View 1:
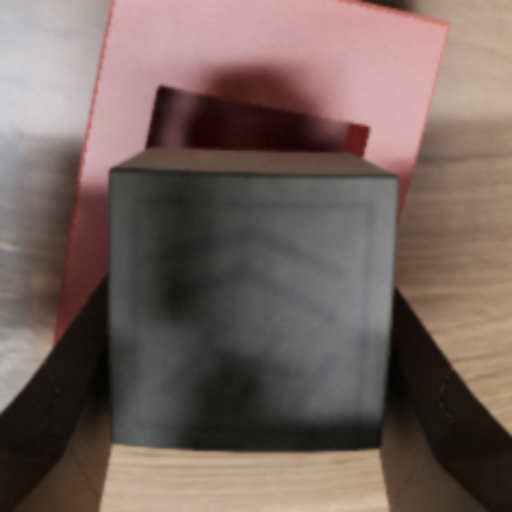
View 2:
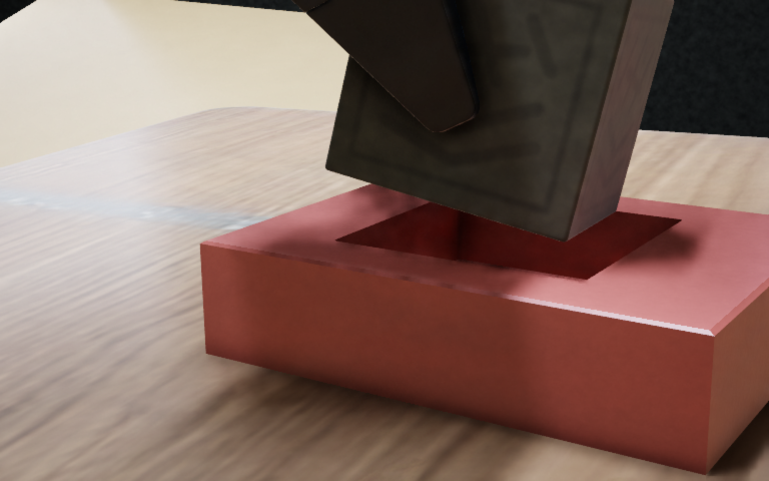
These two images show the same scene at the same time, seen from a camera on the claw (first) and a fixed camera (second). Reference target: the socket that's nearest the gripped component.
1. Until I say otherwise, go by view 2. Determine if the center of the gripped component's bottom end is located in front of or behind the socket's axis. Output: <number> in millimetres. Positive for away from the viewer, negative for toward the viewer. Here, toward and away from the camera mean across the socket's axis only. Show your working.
View 2: leading end at (477, 192), socket at (512, 229)
View 1: leading end at (247, 257), socket at (242, 216)
Let g be the gap along the axis, d the offset away from view 2's camera, and s the offset to the right in view 2
s ≈ -8.1 mm
In view 2 it looks 8.5 mm out along the axis: 0.97 g + 0.26 d = 8.5
In view 1 it looks -1.6 mm across the axis (right is positive): -1.0 d - 0.01 s = -1.6
Solving: g = 8.3 mm, d = 1.7 mm
=> 1.7
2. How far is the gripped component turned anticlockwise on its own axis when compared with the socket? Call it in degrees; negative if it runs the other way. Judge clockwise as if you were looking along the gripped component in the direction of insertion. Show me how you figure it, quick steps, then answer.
Across its leading end, its midline runs from (369, 160) to (593, 227)
Matched to the socket, that would run from (378, 158) to (586, 229)
So it's rolled about 10° anticlockwise
=> 10
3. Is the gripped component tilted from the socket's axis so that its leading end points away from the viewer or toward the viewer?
toward
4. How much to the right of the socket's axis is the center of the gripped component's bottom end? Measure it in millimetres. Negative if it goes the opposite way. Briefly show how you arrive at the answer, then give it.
Leading end at (477, 192), socket at (512, 229)
Gap along the axis ≈ 8.4 mm
Pushed straight in, it lands at (477, 227)
Its miss has a component of 35.4 px to the left
Scale that way ≈ 4.34 px/mm
Offset = 35.4 / 4.34 = 8.2 mm
=> -8.2
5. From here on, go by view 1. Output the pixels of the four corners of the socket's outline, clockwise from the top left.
(157, 84), (371, 126), (315, 325), (117, 296)
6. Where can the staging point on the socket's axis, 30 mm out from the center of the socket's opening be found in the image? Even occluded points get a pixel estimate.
(256, 265)
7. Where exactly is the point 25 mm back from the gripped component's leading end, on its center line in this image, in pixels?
(248, 283)
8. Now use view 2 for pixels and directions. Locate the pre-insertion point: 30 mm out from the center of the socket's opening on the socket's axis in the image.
(514, 100)
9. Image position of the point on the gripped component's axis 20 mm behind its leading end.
(498, 107)
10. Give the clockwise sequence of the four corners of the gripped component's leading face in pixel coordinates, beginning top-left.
(322, 169), (408, 152), (616, 212), (565, 243)
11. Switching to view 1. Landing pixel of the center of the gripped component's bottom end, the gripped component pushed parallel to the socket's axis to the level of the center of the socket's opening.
(244, 244)
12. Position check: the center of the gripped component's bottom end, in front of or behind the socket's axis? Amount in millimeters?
behind, 8.2 mm
